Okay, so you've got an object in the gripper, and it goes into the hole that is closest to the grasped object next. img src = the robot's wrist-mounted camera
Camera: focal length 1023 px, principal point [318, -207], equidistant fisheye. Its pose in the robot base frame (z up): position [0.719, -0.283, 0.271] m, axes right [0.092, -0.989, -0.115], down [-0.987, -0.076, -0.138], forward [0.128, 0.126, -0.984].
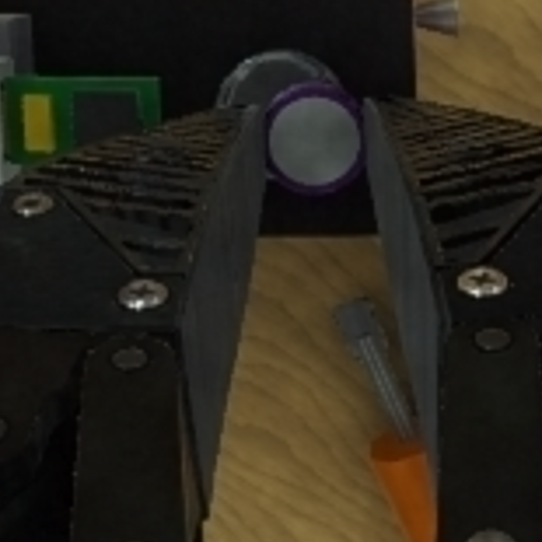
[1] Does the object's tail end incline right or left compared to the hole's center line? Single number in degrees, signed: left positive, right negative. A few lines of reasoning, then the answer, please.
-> Leading end at [314, 132]
10 mm back along its center line: [314, 141]
If it were straight, that would be at [307, 144]
The difference has a component of 6.6 px right
At about 6.15 px/mm, that's 6.6 / 6.15 = 1.1 mm
Its tail end leans asin(1.1 / 10) = 6° that way, so its leading end points left
Answer: -6
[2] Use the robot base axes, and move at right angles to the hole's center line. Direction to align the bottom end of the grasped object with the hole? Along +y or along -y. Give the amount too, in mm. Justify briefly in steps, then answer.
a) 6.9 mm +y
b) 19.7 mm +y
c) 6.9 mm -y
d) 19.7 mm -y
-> Move right ≈ -6.7 mm, along [0.09, -1.00, 0.00]
Move toward the bottom of the picture ≈ -1.9 mm, along [-1.00, -0.09, 0.00]
y: -6.7 × -1.0 + -1.9 × -0.09 = 6.9 mm
Answer: a
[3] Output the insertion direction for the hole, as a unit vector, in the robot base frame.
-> [0.00, 0.00, -1.00]
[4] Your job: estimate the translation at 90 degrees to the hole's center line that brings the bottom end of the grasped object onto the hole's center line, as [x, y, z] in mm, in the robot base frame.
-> [1.3, 6.9, 0.0]
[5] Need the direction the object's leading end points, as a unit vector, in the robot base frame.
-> [-0.06, 0.10, -0.99]
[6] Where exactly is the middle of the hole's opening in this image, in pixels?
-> [278, 117]
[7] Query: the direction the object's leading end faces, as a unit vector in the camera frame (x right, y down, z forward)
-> [0.01, 0.19, 0.98]
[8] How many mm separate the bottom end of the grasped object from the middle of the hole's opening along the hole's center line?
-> Can't tell exactly when looking along the axis: about 0 to 11 mm. A look from the side would settle it.
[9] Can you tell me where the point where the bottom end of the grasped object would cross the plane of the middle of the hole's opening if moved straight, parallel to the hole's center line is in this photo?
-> [317, 129]
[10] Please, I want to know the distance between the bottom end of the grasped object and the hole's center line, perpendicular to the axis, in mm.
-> 7.0
